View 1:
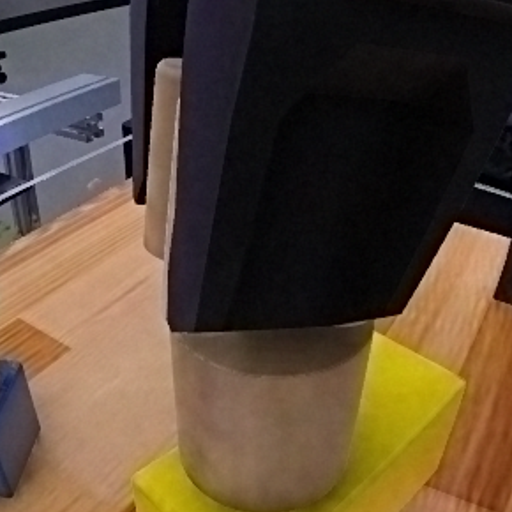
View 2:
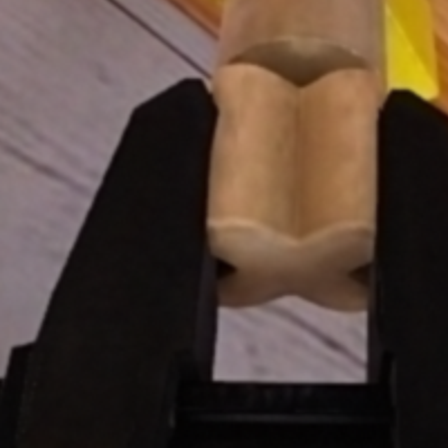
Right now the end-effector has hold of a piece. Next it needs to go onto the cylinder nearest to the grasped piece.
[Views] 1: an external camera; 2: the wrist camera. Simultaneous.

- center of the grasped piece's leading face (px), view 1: (251,273)
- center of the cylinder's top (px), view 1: (272,306)
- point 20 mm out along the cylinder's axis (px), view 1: (278,170)
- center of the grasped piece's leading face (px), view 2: (298,117)
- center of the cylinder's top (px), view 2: (299,101)
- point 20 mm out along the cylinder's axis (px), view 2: (293,206)
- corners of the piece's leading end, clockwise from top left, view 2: (209,61), (390,68), (374,165), (216,159)
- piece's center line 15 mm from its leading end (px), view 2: (294,205)
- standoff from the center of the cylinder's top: 0.59 cm
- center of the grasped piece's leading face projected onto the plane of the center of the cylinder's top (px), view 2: (299,88)
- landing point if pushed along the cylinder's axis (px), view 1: (250,310)

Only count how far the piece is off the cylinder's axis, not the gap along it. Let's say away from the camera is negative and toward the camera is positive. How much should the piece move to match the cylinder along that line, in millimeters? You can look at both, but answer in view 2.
-3.1 mm

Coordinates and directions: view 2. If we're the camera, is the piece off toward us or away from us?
toward us

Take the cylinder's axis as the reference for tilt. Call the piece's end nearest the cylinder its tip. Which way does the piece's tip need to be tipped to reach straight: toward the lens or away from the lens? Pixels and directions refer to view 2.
Away from the lens, by 7.3°.

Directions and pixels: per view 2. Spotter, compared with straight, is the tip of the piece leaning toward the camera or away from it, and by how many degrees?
Toward the camera, 7.3°

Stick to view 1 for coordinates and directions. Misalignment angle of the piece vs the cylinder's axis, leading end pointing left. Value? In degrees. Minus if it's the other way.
6.6

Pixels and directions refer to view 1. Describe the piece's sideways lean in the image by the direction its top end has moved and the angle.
Right, 6.6°

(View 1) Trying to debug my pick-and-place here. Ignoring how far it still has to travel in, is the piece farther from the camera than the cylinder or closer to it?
Closer

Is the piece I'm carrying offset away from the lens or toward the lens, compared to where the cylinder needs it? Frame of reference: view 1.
It's offset toward the lens.
